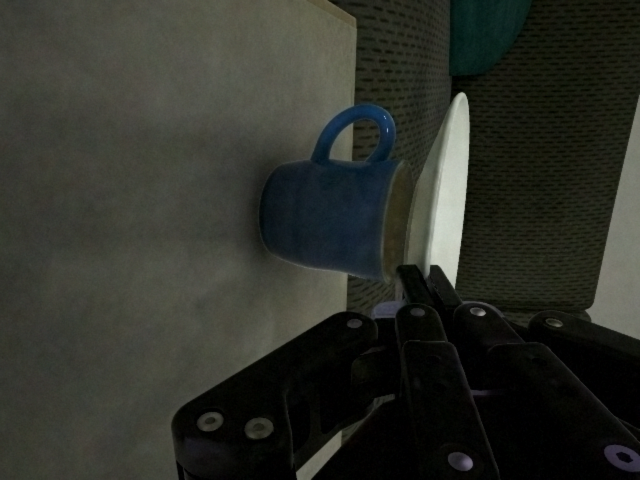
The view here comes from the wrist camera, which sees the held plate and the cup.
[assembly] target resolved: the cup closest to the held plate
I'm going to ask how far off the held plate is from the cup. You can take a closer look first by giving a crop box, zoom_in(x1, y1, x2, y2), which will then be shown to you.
zoom_in(280, 90, 590, 400)
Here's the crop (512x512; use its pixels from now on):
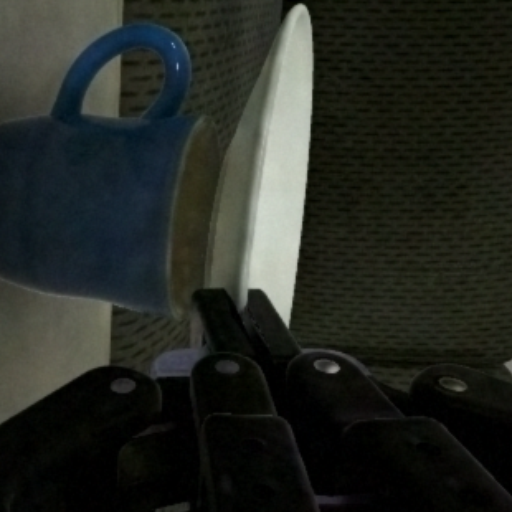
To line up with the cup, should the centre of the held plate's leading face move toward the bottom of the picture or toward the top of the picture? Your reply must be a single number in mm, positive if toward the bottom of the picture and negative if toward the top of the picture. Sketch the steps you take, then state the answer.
Leading end at [228, 245], cup at [198, 219]
Gap along the axis ≈ 9.0 mm
Pushed straight on, it lands at [199, 242]
Its miss has a component of 22.7 px toward the bottom of the picture
Scale that way ≈ 3.26 px/mm
Offset = 22.7 / 3.26 = 7.0 mm
So: -7.0
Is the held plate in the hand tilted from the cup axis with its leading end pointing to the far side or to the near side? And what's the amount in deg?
0°
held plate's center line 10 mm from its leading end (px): [261, 249]
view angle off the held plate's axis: 81°
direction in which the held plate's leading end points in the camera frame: [-0.92, -0.11, 0.37]
